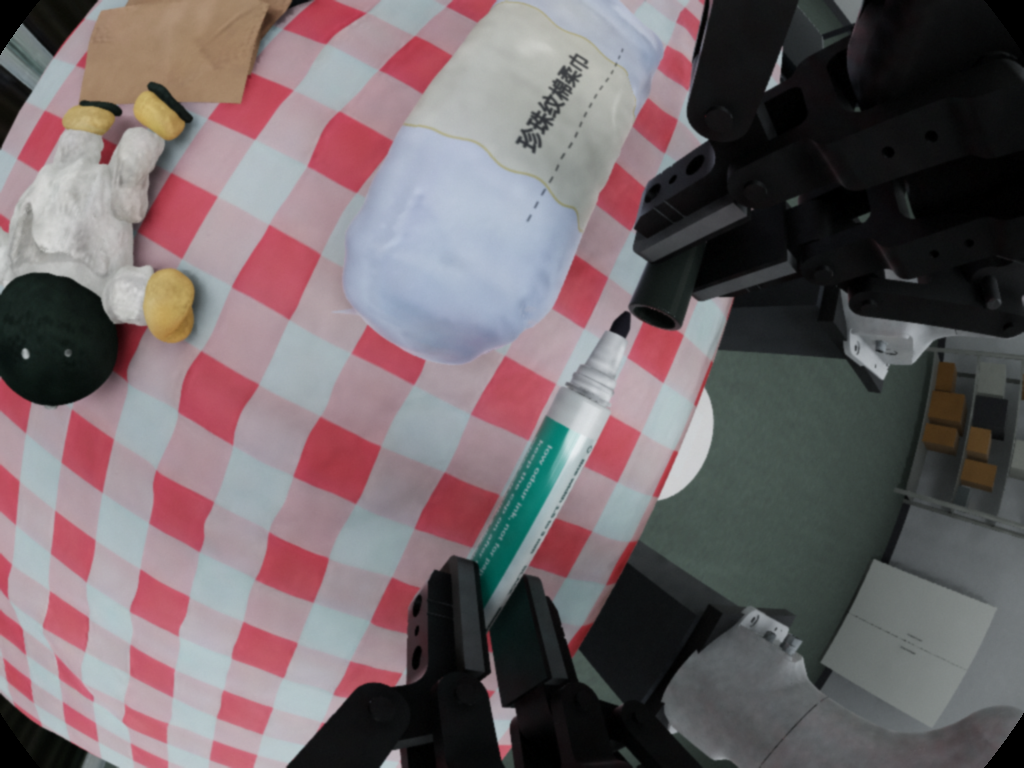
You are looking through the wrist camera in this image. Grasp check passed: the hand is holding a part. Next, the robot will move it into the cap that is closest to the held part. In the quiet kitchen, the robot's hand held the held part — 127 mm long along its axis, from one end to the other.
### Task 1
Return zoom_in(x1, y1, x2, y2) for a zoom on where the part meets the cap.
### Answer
zoom_in(550, 230, 720, 400)
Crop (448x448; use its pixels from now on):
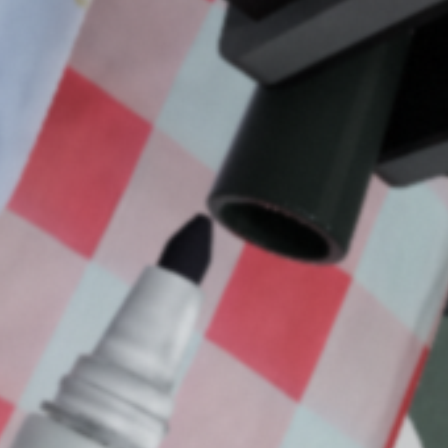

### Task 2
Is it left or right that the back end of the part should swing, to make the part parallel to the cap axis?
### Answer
Right

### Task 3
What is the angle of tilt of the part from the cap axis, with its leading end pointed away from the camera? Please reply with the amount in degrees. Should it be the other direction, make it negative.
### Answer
-4

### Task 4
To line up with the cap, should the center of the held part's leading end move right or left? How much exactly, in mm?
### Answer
7.5 mm right

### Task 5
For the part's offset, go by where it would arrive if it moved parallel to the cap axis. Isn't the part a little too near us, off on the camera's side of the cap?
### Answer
Yes
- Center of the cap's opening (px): (274, 231)
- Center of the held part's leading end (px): (205, 216)
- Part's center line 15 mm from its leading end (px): (145, 343)
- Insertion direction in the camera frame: [0.41, -0.91, 0.04]
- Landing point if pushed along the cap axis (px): (212, 199)
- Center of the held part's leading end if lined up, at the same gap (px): (268, 248)
